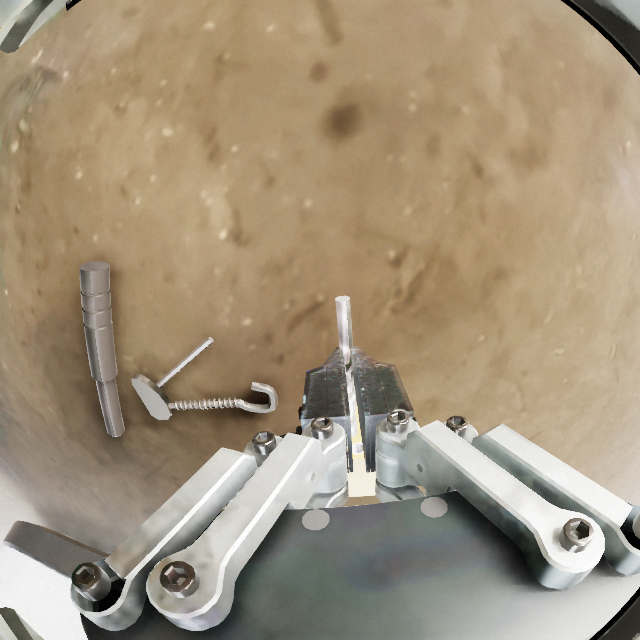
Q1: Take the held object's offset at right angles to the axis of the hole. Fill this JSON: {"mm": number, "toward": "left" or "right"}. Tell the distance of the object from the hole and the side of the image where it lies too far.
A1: {"mm": 1, "toward": "left"}
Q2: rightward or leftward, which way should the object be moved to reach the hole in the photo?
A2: rightward
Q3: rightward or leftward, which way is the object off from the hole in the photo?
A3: leftward
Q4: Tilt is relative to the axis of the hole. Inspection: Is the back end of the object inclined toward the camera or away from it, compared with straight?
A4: The back end is inclined 3° toward the camera.
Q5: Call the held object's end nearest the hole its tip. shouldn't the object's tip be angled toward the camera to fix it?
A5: yes
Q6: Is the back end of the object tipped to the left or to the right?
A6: right
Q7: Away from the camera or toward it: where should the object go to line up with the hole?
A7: Away from it
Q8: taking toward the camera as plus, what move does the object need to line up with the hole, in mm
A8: -5 mm
